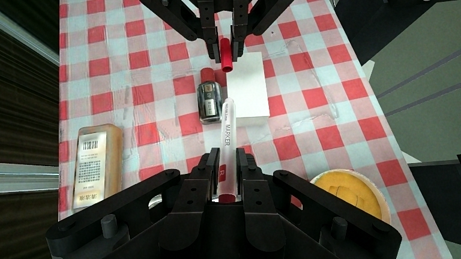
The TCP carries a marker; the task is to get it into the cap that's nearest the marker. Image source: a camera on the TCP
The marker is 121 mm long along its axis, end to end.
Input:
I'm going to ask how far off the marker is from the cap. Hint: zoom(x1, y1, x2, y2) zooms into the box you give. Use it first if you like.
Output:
zoom(170, 40, 270, 140)
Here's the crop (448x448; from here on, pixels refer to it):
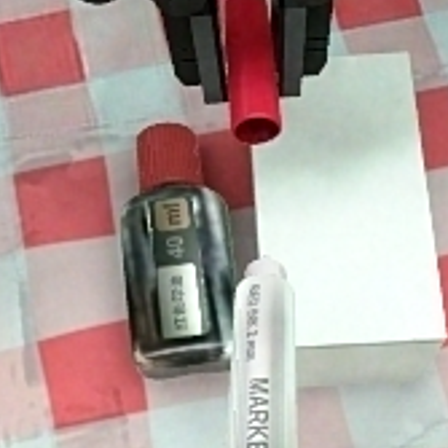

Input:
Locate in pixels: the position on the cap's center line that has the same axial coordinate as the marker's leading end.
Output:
[268, 257]

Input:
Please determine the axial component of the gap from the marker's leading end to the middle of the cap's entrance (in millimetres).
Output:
37 mm

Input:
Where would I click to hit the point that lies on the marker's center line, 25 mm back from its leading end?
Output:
[264, 325]

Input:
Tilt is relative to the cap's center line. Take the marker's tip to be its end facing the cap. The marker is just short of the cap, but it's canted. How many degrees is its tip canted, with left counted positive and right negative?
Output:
-4°

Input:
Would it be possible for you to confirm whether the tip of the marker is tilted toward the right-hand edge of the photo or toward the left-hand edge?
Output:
It is tilted toward the right-hand edge.

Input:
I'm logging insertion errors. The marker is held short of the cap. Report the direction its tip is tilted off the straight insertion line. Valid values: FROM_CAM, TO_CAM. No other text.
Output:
FROM_CAM

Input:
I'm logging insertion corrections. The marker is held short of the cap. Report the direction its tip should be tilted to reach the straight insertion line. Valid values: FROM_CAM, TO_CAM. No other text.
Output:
TO_CAM

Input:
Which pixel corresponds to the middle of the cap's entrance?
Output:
[256, 131]

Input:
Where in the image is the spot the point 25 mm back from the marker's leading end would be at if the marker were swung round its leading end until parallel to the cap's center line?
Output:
[274, 349]

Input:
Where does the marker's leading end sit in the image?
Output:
[266, 257]

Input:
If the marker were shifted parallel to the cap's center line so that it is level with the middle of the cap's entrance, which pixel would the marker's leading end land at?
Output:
[255, 131]

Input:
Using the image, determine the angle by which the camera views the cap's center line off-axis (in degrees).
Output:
57 degrees

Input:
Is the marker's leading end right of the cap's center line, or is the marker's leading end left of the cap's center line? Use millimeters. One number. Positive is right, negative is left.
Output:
0
